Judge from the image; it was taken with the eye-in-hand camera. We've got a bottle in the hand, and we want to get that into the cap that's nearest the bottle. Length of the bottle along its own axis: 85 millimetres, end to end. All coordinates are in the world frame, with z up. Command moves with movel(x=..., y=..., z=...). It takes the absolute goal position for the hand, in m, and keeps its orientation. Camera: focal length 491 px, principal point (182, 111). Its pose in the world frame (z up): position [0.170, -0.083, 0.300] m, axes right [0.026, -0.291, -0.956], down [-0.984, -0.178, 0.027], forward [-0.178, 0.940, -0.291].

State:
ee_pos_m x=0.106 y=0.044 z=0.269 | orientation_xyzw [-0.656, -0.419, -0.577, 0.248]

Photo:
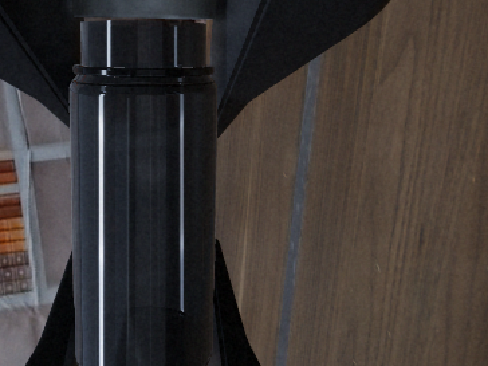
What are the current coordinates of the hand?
x=0.106 y=0.044 z=0.269
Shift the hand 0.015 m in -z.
movel(x=0.106, y=0.044, z=0.254)
